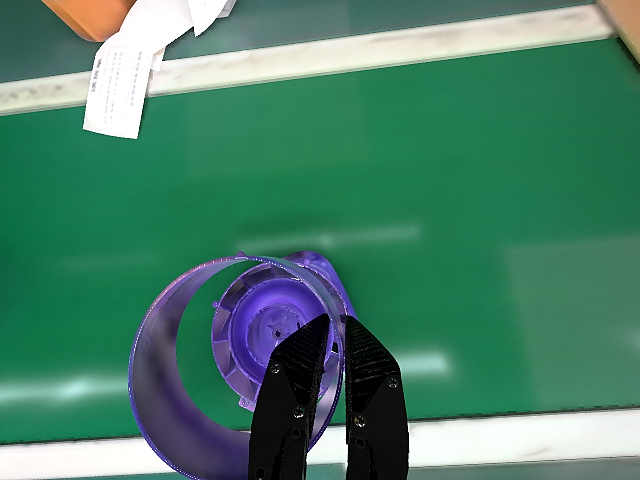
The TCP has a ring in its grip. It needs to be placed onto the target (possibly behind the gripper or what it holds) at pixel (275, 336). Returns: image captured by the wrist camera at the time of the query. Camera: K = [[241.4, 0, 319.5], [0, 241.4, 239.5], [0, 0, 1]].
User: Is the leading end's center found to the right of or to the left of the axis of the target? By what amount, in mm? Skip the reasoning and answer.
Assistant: Left, 8.2 mm
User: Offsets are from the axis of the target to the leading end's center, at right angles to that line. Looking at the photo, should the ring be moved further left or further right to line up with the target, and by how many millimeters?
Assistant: Further right, 8.2 mm
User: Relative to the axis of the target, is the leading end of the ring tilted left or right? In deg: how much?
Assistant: Left, 4°
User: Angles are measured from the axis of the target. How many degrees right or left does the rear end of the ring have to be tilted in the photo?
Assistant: 4° left.
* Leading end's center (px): [258, 340]
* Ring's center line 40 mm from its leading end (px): [241, 357]
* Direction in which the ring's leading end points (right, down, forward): [0.00, 0.17, 0.99]
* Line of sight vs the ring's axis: 18°
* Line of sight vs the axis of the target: 18°
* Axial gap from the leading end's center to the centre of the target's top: 17.1 mm
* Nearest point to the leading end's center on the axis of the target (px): [269, 341]
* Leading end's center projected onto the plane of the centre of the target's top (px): [265, 335]
